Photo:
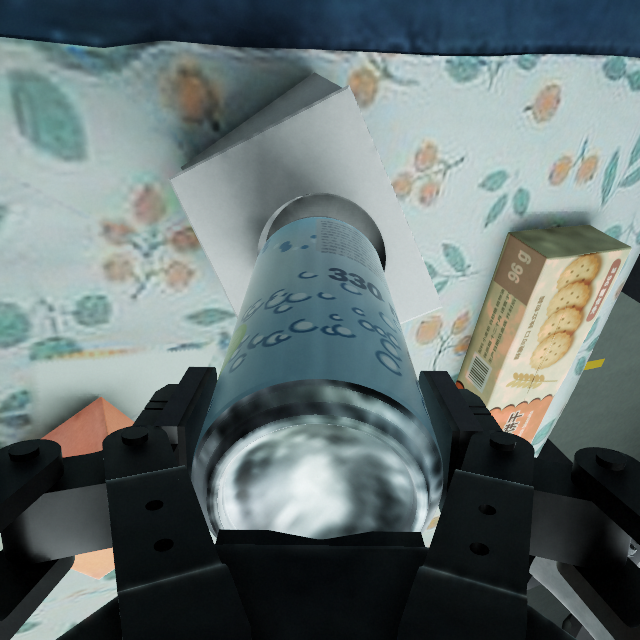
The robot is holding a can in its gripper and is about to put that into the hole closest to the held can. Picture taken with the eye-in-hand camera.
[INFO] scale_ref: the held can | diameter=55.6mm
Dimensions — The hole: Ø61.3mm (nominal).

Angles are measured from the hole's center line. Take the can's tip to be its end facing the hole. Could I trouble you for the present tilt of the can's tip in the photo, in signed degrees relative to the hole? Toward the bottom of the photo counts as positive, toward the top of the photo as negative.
-10°
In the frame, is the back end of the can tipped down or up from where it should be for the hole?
down
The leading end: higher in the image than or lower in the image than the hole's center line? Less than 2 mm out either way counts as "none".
lower
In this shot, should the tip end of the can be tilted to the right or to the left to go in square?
It should be tilted to the right.
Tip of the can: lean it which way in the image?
Right
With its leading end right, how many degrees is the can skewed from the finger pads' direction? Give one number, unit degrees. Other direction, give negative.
0
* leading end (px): [318, 271]
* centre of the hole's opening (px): [320, 259]
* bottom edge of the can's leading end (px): [318, 323]
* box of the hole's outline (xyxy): [257, 193, 385, 322]
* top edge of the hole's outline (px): [320, 192]
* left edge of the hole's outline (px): [257, 258]
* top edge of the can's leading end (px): [318, 215]
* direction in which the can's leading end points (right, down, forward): [0.00, -0.42, 0.91]
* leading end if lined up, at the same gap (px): [316, 263]
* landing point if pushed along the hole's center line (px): [321, 267]
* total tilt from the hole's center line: 13 degrees
